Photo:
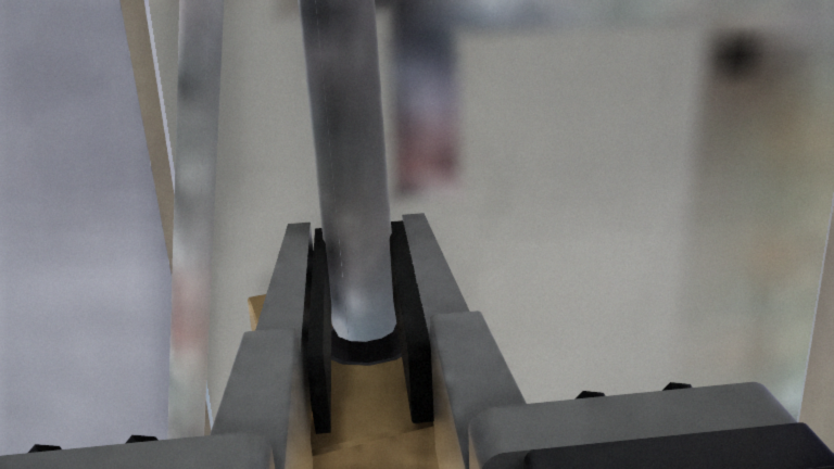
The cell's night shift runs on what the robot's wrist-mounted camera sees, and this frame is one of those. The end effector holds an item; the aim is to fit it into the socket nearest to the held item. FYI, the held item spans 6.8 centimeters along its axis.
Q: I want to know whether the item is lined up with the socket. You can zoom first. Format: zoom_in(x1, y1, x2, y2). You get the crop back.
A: zoom_in(170, 80, 530, 440)
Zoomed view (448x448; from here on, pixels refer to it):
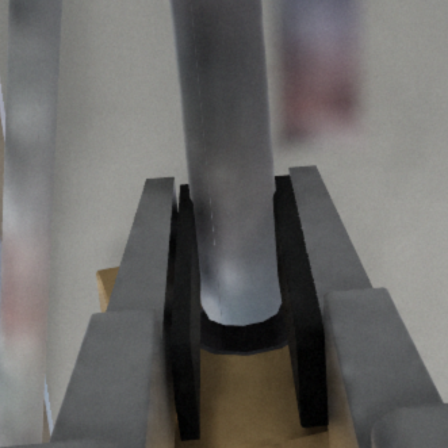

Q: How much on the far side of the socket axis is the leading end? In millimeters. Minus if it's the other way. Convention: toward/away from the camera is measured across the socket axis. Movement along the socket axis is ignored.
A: 3.7

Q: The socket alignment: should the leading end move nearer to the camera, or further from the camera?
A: nearer
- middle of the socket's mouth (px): [246, 323]
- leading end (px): [243, 310]
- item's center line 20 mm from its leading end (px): [231, 182]
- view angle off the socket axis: 62°
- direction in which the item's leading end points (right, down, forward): [0.06, 0.94, 0.34]
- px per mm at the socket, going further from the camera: 3.3
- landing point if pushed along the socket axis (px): [243, 311]
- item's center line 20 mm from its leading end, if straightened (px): [232, 182]
